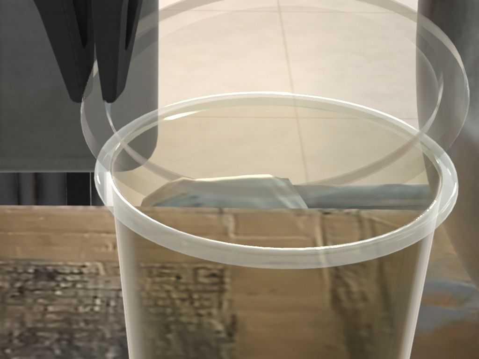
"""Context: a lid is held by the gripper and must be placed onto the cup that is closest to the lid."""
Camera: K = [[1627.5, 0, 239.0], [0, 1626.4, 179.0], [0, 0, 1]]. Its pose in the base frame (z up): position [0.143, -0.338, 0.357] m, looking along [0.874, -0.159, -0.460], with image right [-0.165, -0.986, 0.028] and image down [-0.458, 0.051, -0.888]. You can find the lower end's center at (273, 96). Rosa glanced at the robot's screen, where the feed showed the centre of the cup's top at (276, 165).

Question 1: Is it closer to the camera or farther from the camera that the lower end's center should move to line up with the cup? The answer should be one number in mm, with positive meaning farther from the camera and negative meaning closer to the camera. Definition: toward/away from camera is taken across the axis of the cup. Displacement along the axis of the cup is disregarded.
4.2
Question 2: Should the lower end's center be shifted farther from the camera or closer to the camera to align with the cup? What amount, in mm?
farther, 4.2 mm
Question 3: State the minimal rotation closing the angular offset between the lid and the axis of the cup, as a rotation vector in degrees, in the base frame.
[7, 10, 0]
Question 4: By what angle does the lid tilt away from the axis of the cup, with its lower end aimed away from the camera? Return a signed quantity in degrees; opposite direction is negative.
11
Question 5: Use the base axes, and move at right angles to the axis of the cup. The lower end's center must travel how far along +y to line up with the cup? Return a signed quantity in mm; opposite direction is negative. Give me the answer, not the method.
-2.5
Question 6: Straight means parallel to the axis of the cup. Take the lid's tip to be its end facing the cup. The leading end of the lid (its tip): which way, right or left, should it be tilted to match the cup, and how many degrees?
Left, 5°
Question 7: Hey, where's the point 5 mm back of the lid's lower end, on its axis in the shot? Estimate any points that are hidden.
(272, 82)
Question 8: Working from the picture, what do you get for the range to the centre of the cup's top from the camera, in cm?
48.9 cm
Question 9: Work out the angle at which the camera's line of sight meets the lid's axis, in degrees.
55°
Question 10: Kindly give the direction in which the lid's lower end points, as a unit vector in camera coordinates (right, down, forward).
[0.07, 0.78, 0.62]
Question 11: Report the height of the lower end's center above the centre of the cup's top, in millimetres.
24.6 mm
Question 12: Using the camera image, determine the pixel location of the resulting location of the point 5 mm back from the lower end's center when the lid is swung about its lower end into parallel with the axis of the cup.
(274, 80)
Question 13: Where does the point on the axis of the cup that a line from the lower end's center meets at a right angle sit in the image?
(279, 90)
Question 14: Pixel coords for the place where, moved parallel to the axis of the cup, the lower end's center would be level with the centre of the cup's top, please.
(270, 171)
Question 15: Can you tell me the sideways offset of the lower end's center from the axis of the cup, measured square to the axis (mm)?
4.5 mm
